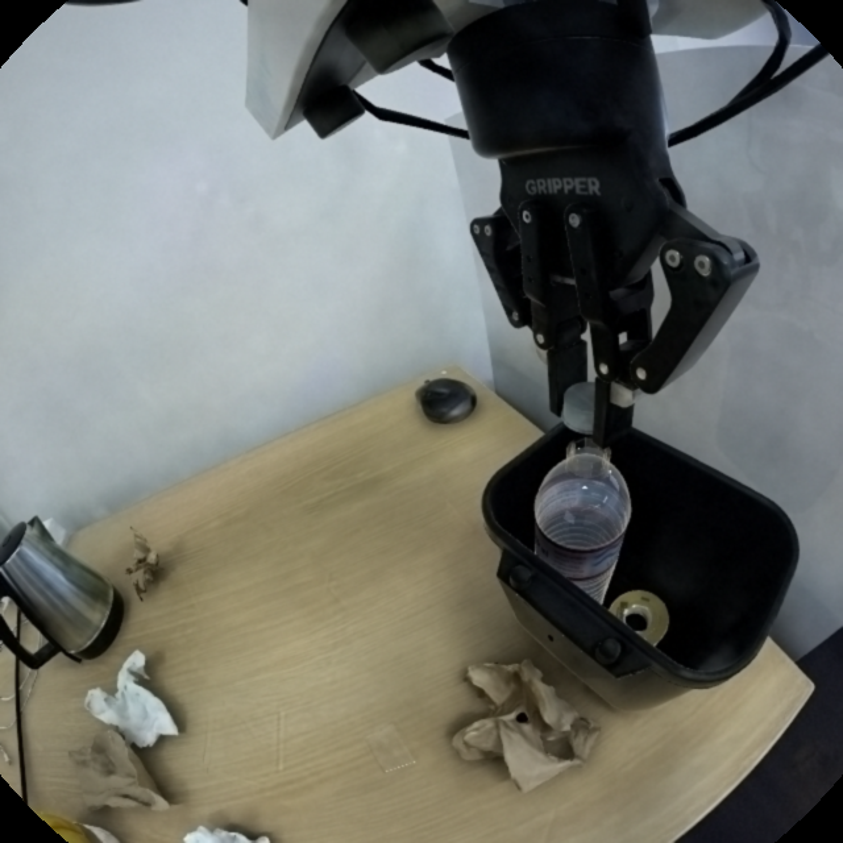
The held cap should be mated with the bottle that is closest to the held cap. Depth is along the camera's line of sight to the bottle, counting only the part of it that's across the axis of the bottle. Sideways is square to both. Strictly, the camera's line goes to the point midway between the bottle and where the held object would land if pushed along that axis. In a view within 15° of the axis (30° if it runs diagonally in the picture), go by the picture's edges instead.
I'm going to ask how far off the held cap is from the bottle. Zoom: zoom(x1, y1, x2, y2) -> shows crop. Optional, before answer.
zoom(520, 380, 660, 520)
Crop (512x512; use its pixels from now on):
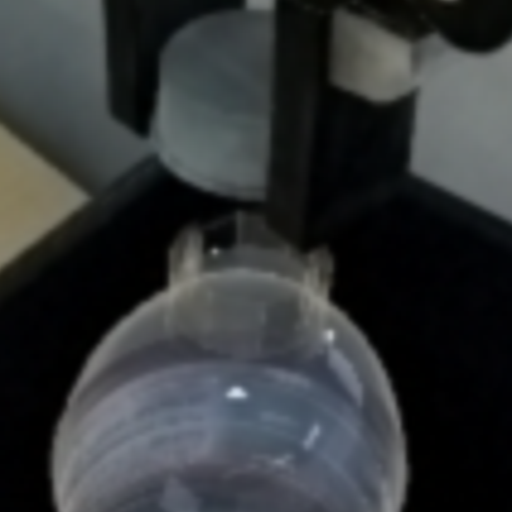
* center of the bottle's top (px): (251, 258)
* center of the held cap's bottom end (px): (256, 133)
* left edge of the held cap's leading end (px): (151, 127)
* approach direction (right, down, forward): [0.22, 0.79, 0.57]
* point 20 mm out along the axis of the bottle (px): (258, 154)
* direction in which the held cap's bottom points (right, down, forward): [0.21, 0.79, 0.57]
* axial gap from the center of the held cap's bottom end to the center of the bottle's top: 28.5 mm
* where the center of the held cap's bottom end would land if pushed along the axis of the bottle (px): (245, 286)
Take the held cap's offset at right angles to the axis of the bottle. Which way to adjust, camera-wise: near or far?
Far.
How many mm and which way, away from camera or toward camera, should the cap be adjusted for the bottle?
6.4 mm away from the camera.
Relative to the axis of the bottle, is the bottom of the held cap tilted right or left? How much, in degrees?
0 degrees
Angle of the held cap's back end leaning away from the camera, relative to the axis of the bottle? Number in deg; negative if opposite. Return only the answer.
0
